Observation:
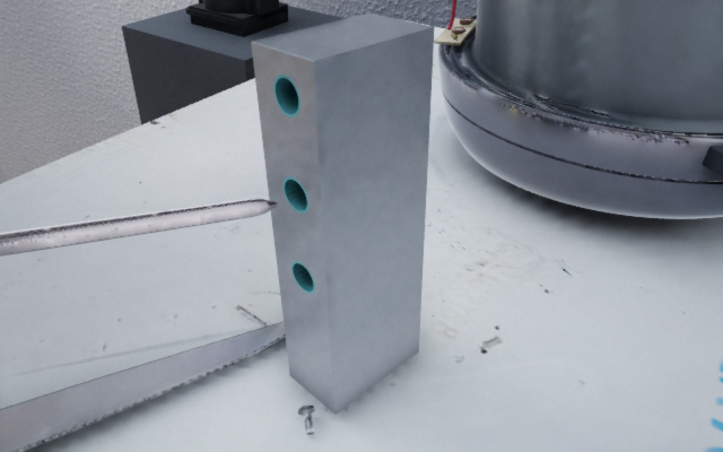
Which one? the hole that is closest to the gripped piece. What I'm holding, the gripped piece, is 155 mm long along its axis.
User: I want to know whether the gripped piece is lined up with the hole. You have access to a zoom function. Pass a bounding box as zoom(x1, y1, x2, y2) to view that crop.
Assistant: zoom(150, 120, 340, 310)
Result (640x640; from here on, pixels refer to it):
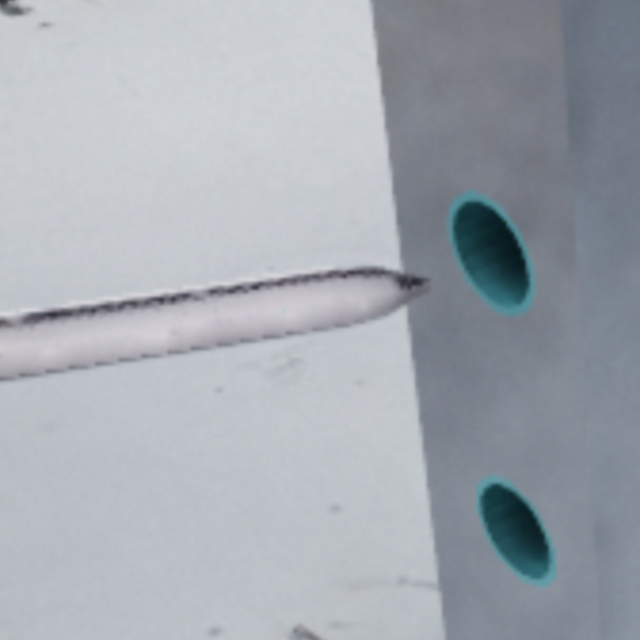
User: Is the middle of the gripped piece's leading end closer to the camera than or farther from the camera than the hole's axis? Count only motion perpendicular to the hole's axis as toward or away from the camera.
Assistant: Closer
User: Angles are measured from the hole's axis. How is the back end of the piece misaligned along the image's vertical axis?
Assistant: Tilted up
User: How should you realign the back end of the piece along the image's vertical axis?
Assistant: Tilt it down
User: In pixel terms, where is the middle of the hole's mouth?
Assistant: [490, 255]
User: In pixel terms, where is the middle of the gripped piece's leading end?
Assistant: [427, 285]
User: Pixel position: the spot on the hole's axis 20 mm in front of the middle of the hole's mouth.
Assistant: [257, 358]
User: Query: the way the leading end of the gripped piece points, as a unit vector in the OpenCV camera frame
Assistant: [0.79, -0.14, 0.60]
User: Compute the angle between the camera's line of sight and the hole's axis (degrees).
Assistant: 59.0°
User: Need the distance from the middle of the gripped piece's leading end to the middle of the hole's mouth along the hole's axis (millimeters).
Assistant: 7.1 mm
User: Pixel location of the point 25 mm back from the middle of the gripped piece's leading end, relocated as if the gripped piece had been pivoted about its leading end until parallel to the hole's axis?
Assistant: [108, 427]
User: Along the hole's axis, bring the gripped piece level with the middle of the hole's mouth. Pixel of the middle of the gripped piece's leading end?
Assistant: [506, 250]
